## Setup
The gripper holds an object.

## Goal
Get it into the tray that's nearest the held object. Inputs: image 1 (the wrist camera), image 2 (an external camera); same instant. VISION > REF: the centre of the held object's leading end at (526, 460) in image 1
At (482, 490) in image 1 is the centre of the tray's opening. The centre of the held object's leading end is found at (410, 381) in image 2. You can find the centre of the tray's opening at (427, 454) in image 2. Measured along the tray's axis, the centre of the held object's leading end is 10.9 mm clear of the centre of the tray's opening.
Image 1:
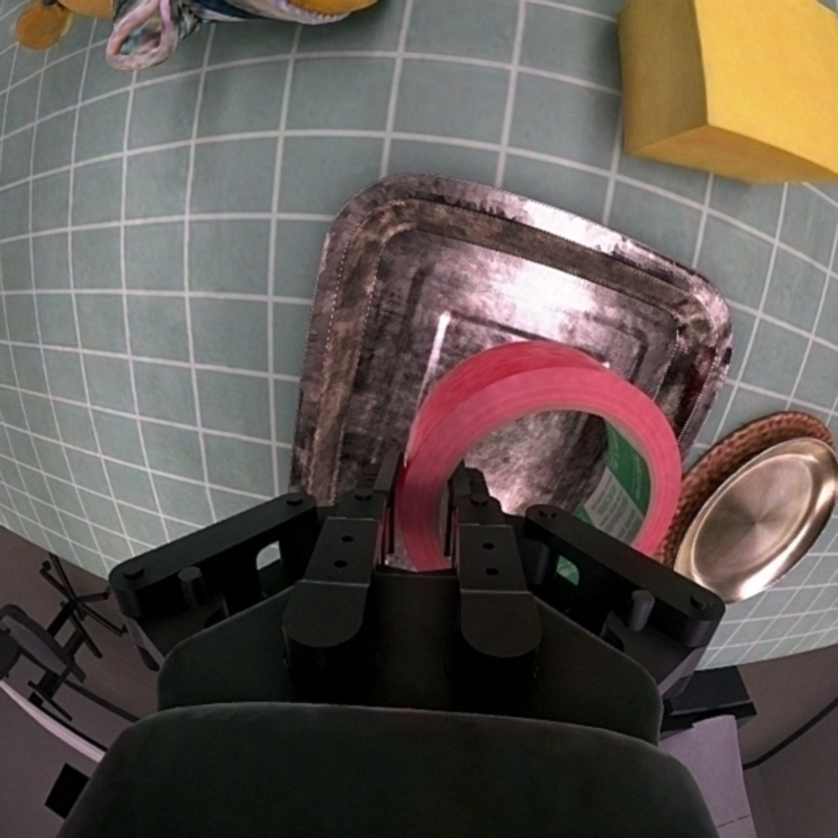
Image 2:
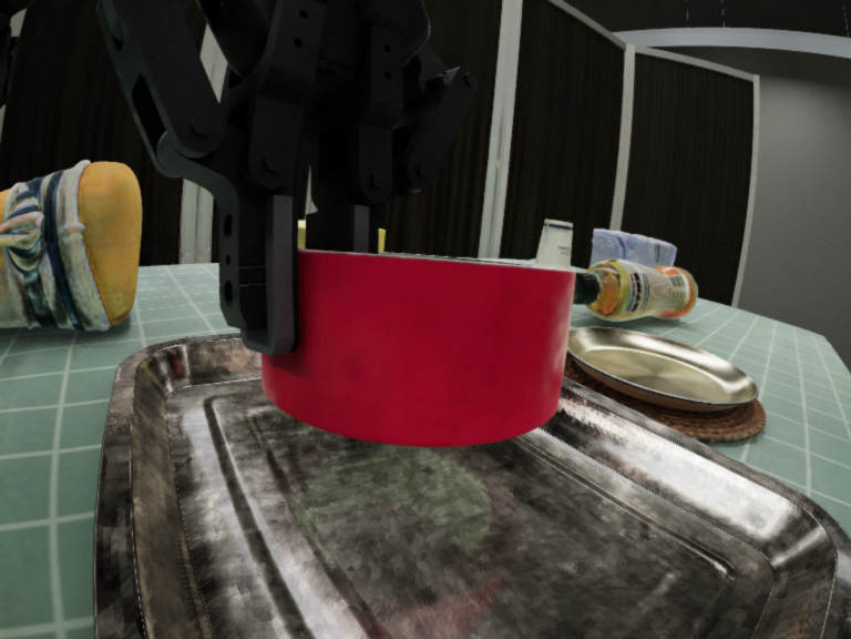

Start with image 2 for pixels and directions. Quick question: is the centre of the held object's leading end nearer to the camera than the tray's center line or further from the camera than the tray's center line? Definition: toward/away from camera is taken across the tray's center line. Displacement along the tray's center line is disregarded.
Further

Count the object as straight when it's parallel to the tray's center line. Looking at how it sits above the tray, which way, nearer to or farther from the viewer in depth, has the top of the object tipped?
Away from the viewer

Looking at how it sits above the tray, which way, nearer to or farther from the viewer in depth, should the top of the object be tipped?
Toward the viewer

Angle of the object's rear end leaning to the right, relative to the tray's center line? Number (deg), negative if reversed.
-2

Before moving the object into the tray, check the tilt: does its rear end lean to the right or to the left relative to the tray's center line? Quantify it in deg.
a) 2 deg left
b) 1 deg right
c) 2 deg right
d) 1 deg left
a
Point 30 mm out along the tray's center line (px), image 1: (484, 532)
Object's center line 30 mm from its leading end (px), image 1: (542, 496)
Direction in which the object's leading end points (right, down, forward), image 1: [0.04, -0.35, 0.93]
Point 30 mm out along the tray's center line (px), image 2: (439, 361)
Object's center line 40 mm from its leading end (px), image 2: (418, 265)
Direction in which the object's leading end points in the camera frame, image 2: [-0.08, 0.98, 0.16]
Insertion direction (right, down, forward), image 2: [-0.11, 0.96, 0.26]
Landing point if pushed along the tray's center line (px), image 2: (407, 408)
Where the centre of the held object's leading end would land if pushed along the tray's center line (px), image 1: (523, 447)

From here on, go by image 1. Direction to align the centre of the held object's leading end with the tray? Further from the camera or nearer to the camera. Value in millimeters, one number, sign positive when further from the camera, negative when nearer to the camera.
20.2
